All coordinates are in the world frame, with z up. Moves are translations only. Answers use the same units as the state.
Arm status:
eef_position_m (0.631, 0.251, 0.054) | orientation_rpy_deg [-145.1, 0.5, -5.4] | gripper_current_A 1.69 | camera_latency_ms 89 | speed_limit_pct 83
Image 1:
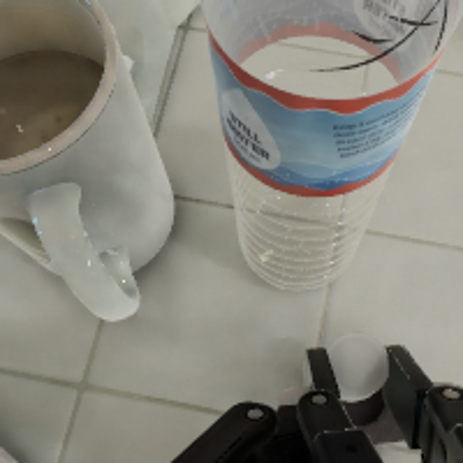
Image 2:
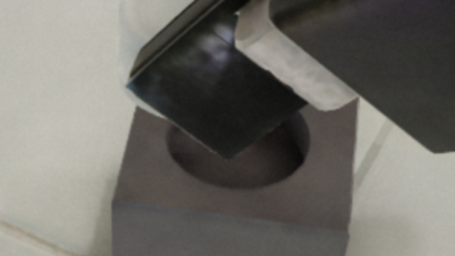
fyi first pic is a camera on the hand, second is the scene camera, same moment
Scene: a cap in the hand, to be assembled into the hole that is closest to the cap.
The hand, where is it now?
(0.631, 0.251, 0.054)
